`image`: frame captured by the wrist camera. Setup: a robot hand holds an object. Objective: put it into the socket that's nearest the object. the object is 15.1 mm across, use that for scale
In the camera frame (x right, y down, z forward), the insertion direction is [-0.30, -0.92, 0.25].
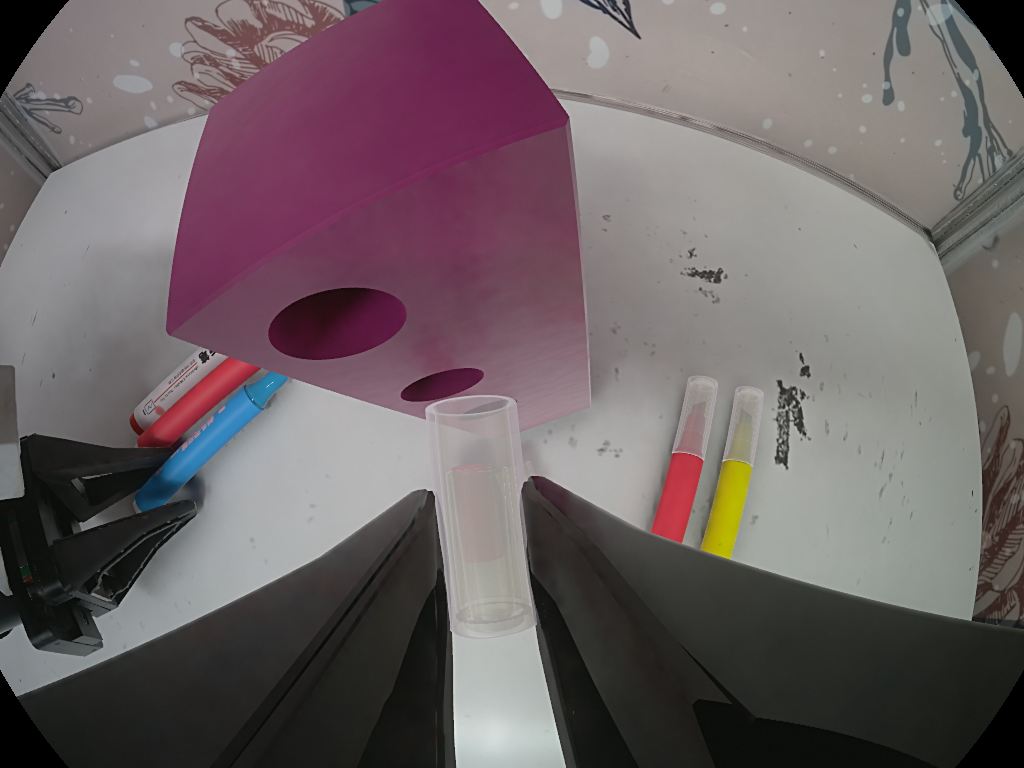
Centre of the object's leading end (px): [470, 406]
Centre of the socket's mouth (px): [442, 386]
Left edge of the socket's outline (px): [401, 398]
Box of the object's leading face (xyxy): [425, 394, 515, 415]
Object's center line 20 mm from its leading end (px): [482, 527]
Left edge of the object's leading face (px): [425, 410]
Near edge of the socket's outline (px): [437, 372]
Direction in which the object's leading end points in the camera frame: [-0.11, -0.96, 0.26]

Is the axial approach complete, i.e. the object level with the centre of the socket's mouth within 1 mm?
No
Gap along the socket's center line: 7 mm
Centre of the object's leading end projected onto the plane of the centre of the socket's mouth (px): [459, 366]
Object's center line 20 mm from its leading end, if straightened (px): [507, 523]

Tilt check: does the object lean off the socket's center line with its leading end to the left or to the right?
Right

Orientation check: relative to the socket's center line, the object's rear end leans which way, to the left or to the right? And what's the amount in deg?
11° left

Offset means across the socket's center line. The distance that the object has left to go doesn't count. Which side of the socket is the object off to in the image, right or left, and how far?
Right, 4 mm

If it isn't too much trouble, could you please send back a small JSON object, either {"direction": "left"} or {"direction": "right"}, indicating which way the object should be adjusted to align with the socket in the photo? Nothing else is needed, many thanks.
{"direction": "left"}

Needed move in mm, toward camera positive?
-8 mm

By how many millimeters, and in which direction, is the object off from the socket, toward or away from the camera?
8 mm toward the camera
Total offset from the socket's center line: 9 mm
